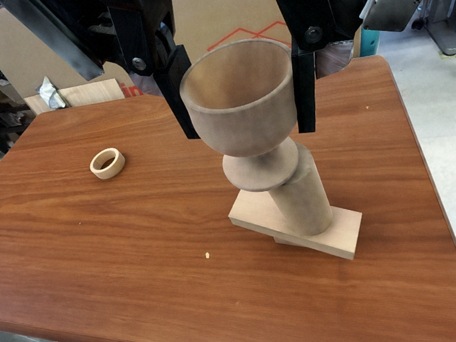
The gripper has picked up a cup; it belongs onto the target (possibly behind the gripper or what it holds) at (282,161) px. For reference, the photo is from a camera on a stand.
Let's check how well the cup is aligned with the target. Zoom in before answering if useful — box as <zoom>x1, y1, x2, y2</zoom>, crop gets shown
<zoom>200, 40, 370, 210</zoom>
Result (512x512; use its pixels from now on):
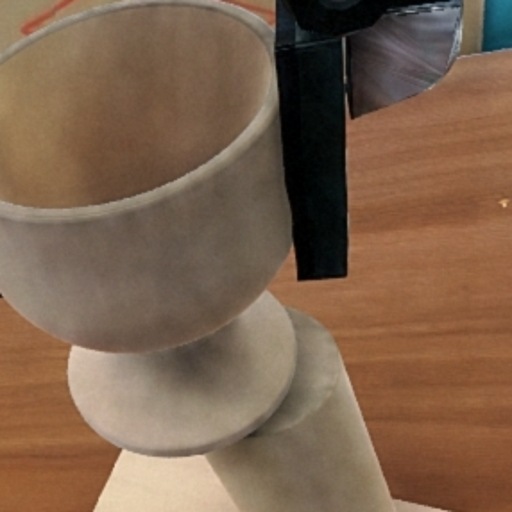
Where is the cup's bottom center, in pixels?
(181, 365)
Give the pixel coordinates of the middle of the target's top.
(249, 366)
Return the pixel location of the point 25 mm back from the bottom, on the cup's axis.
(154, 271)
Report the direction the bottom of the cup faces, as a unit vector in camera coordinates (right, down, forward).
[0.26, 0.58, 0.77]
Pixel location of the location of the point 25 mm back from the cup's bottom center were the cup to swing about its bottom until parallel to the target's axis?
(152, 269)
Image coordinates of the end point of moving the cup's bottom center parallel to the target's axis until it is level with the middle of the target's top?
(183, 371)
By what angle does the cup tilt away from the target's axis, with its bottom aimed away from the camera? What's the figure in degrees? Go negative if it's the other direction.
1
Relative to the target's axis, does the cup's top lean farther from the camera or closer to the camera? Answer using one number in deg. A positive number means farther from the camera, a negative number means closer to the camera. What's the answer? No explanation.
-1
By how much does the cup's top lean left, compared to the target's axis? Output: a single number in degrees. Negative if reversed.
-1
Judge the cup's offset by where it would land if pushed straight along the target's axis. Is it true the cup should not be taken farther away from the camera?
Yes
